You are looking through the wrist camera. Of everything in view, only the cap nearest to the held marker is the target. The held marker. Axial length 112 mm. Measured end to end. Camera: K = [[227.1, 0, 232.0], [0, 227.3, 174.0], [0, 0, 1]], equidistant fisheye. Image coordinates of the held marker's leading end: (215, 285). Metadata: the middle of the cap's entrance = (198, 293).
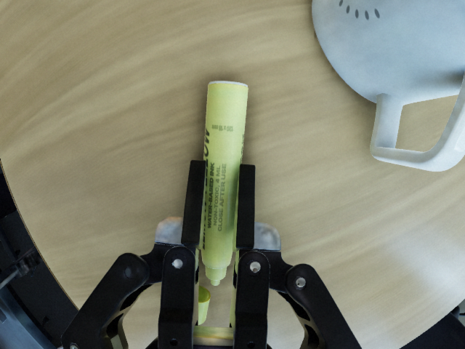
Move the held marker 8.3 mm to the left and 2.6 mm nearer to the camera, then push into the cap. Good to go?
No. Tilt the held marker's rear end 11° to the right and 3° further from the camera, pivoting on its leading end. Then make that move, and push it straight in.
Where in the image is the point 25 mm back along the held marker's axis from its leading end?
(216, 252)
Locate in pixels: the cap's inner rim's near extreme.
(196, 300)
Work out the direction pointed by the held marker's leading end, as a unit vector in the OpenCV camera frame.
[-0.08, 0.97, 0.25]
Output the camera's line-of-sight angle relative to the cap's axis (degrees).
46
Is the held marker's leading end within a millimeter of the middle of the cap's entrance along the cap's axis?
no
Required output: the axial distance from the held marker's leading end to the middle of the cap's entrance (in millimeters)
8.4
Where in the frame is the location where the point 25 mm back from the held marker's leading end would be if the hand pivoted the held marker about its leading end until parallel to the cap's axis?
(225, 252)
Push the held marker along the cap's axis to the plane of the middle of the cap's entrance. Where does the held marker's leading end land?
(212, 294)
